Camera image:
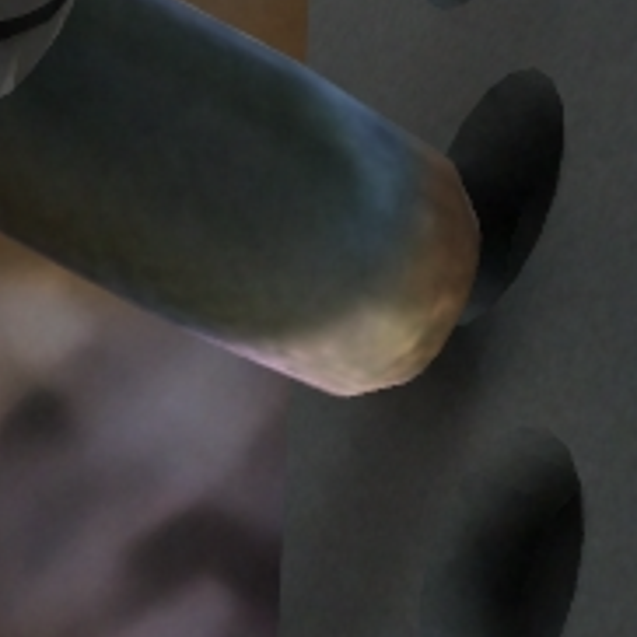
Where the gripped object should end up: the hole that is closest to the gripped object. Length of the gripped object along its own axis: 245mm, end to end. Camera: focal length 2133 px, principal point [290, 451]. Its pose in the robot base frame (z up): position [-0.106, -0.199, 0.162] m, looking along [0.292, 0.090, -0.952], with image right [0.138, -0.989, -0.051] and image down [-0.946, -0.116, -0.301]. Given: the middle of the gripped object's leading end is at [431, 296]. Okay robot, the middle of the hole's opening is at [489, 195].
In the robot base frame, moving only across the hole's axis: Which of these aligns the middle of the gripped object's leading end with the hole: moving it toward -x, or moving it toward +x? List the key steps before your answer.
Move toward the bottom of the picture ≈ -11.1 mm, along [-0.88, 0.31, -0.37]
Move away from the viewer ≈ 5.3 mm, along [0.47, 0.44, -0.77]
x: -11.1 × -0.88 + 5.3 × 0.47 = 12.3 mm
=> +x
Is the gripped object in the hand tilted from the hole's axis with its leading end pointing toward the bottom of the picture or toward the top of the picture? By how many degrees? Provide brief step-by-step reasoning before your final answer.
Leading end at [431, 296]
30 mm back along its center line: [157, 151]
If it were straight, that would be at [154, 176]
The difference has a component of 23.2 px toward the top of the picture
At about 11.18 px/mm, that's 23.2 / 11.18 = 2.1 mm
Its back end leans asin(2.1 / 30) = 4° that way, so its leading end points toward the bottom of the picture
=> down, 4°
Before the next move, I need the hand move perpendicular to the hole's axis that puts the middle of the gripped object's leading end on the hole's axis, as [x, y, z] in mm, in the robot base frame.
[12.2, -1.1, 0.0]
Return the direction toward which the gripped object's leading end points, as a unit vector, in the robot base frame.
[-0.18, -0.86, -0.48]
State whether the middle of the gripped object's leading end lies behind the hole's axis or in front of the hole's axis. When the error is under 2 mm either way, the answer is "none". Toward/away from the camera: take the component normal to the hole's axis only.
in front
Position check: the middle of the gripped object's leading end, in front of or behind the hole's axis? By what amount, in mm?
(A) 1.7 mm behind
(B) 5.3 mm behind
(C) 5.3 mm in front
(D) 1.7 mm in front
C
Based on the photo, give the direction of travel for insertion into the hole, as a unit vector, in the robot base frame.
[-0.08, -0.85, -0.53]
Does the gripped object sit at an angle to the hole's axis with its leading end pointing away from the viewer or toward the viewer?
toward
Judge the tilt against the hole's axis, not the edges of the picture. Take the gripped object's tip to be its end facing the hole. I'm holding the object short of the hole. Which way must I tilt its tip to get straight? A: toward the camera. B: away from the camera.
B
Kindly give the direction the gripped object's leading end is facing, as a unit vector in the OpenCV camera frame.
[0.85, 0.41, 0.33]
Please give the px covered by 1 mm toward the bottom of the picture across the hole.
10.4
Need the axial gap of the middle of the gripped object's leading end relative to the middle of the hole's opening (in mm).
3.6 mm
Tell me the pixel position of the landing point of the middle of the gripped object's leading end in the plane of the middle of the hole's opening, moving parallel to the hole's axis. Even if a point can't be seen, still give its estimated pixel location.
[463, 310]
